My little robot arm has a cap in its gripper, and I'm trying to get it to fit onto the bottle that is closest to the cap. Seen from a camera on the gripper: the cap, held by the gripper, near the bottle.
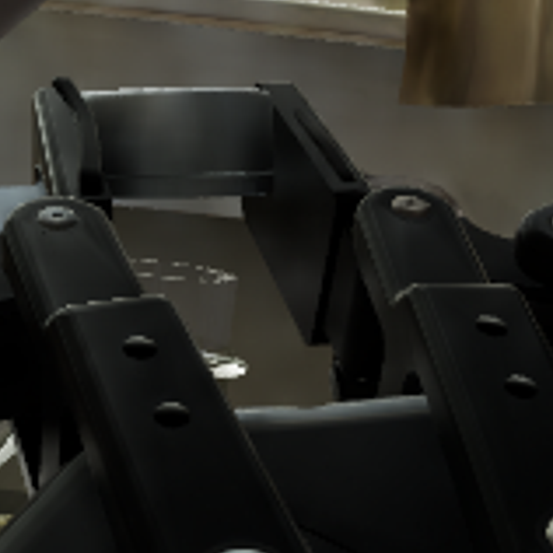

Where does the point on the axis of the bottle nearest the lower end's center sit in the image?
(172, 188)
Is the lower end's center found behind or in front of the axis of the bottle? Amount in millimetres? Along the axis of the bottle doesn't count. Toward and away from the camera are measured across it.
Unclear from this view: somewhere between 26.0 mm in front and 6.0 mm in front. A closer look or another angle would help.
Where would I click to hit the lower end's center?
(173, 192)
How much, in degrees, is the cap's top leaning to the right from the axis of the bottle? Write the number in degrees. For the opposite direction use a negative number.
-8
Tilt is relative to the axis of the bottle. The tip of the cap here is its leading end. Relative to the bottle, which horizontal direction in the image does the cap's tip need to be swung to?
Left
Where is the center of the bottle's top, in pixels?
(162, 268)
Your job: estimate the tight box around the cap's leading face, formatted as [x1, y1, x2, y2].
[72, 186, 275, 199]
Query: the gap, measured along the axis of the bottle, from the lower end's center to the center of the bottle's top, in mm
12.3
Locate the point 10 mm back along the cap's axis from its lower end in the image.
(172, 120)
